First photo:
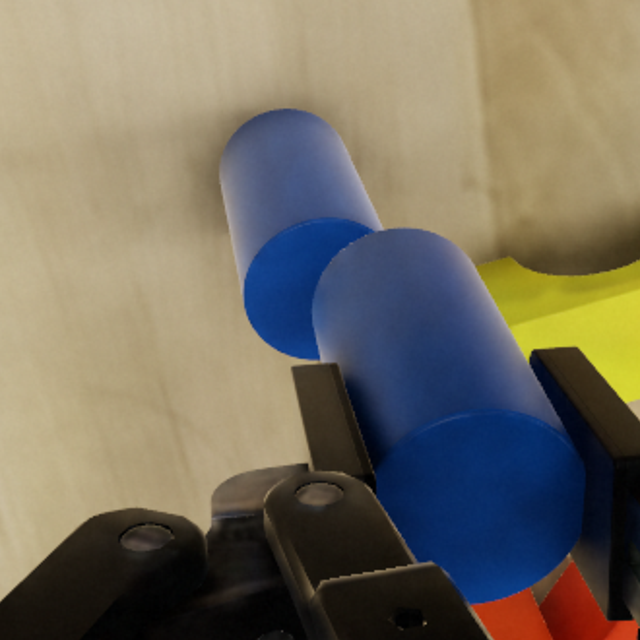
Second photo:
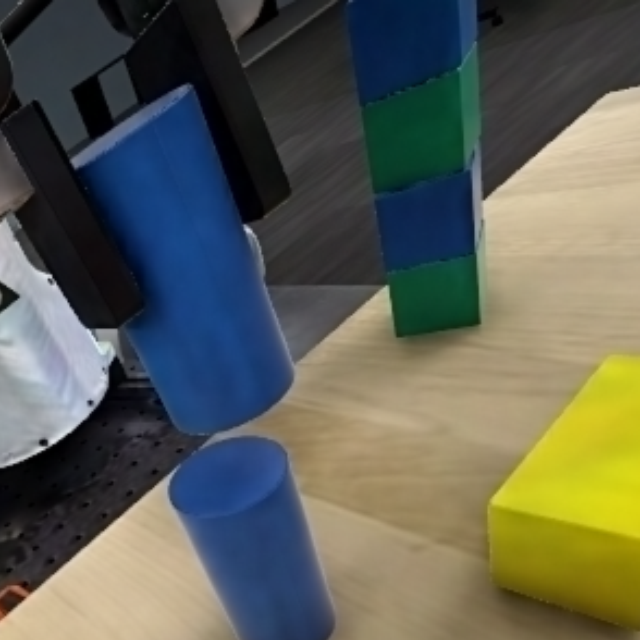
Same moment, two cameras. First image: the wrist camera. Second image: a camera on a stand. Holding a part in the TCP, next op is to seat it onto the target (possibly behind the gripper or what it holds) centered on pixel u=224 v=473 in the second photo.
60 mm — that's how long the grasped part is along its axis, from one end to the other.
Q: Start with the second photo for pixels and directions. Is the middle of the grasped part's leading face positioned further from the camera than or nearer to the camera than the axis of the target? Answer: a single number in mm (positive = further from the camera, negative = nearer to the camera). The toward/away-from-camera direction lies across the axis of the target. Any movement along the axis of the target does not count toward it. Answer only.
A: 8.4
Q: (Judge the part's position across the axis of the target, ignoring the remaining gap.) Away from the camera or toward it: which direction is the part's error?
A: Away from the camera.
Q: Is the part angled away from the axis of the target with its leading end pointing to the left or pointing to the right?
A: Right
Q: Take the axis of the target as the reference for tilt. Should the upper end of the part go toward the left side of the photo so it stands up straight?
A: No
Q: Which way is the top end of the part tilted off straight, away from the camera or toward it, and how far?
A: Away from the camera, 2 degrees
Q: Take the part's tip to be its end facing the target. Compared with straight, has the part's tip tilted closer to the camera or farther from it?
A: Closer to the camera.
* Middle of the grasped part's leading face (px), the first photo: (397, 306)
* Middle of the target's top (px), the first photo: (323, 292)
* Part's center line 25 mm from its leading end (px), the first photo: (424, 377)
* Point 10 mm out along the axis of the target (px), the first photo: (332, 319)
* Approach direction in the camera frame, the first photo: [-0.13, -0.45, 0.89]
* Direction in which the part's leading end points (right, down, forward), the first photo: [-0.08, -0.40, 0.91]
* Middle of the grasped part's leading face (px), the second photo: (231, 395)
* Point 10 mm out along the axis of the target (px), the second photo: (212, 441)
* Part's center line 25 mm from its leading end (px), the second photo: (189, 301)
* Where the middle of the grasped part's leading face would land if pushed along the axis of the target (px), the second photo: (248, 443)
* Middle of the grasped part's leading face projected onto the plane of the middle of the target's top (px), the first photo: (380, 267)
